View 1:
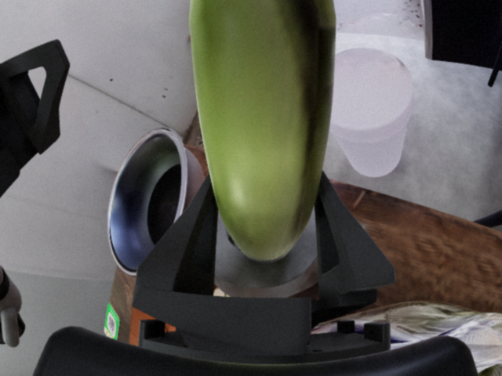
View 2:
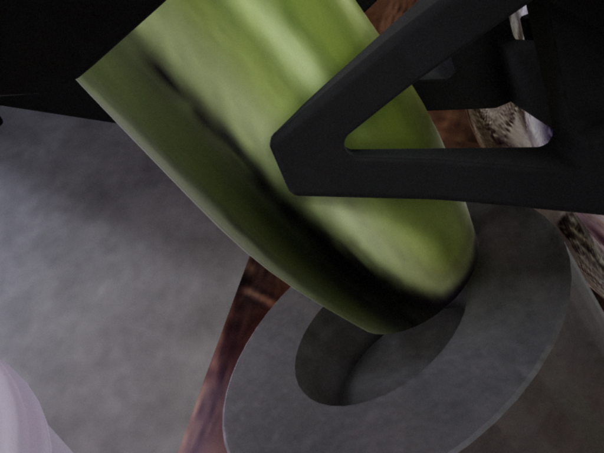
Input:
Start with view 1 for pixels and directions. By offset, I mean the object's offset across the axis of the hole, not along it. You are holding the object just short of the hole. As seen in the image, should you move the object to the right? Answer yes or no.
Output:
No
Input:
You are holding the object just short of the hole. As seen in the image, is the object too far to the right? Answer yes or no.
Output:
Yes
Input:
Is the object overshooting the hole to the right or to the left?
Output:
right
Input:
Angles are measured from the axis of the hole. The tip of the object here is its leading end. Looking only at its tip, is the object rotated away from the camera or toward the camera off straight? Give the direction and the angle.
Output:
Toward the camera, 3°
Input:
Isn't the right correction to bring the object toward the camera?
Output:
No
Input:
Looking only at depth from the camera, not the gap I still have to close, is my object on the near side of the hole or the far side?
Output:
It's on the near side.
